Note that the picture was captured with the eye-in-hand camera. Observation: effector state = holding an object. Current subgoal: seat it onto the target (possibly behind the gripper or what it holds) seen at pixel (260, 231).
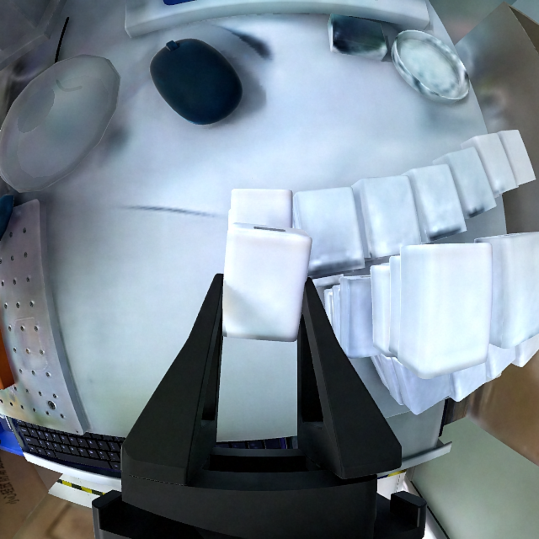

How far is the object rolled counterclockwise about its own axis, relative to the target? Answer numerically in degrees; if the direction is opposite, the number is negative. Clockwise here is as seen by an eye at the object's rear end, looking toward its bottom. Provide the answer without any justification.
-6

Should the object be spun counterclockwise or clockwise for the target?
Counterclockwise

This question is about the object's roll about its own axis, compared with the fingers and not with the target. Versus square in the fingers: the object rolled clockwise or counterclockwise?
Clockwise

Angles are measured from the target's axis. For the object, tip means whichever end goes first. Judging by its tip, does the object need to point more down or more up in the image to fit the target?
down

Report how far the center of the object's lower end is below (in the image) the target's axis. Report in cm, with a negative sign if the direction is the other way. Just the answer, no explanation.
2.07

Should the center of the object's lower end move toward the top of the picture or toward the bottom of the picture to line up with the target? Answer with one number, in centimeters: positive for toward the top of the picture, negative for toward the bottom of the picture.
2.07

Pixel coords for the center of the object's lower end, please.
[263, 272]

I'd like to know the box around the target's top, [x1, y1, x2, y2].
[230, 189, 290, 275]

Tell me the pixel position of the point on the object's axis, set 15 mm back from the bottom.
[264, 284]

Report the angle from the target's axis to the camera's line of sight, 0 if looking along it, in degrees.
5

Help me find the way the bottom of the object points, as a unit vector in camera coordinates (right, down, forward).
[-0.04, -0.32, 0.95]

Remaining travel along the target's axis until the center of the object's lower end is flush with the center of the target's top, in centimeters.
Hard to tell when looking along the axis: probably 0.20 to 1.70 cm. A look from the side would help.

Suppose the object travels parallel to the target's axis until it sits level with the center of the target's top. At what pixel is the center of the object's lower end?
[263, 271]

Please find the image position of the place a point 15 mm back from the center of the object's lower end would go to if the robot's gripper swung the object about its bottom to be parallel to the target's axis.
[263, 275]
